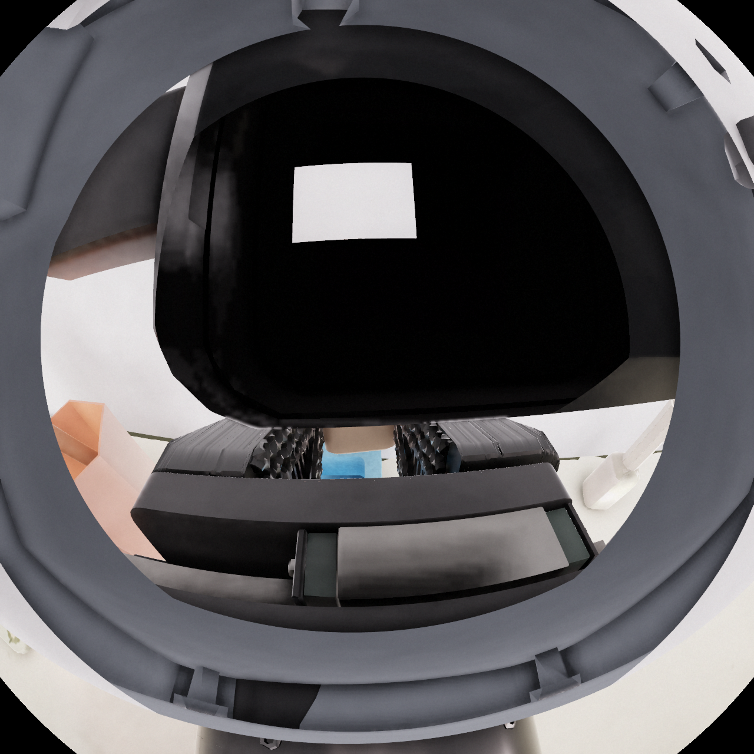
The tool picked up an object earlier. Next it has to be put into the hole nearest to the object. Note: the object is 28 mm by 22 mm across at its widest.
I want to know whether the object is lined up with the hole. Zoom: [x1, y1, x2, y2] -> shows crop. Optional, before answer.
[270, 350, 450, 530]
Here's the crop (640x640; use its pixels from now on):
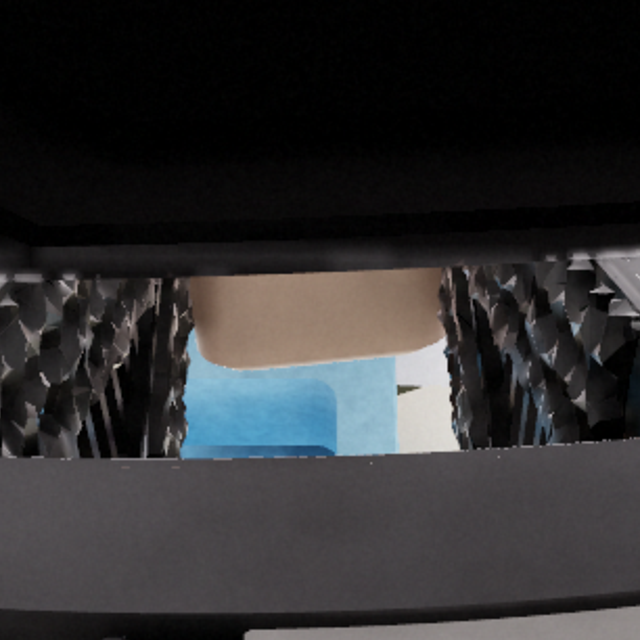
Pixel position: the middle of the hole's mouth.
(229, 451)
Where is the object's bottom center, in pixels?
(318, 305)
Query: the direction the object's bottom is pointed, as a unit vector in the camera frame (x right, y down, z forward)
[0.01, 0.83, 0.55]
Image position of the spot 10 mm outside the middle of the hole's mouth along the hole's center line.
(221, 415)
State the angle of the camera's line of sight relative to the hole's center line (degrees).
28
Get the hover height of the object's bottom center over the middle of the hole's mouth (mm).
30.7
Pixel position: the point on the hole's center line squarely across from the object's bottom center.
(201, 328)
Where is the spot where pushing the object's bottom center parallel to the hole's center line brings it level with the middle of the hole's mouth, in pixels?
(328, 431)
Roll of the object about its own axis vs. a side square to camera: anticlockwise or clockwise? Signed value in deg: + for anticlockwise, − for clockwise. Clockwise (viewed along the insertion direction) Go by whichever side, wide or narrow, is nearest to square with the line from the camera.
3
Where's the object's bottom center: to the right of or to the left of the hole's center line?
right
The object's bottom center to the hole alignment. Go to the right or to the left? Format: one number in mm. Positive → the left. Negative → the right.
13.7
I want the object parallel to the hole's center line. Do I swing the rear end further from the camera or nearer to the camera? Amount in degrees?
12° nearer
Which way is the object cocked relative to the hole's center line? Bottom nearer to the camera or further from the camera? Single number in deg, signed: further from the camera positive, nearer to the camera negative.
-12
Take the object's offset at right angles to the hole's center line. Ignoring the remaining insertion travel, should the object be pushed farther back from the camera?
No.
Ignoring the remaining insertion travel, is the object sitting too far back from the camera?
Yes.
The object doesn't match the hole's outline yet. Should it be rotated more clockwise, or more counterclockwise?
It should be rotated more clockwise.
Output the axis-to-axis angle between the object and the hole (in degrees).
12
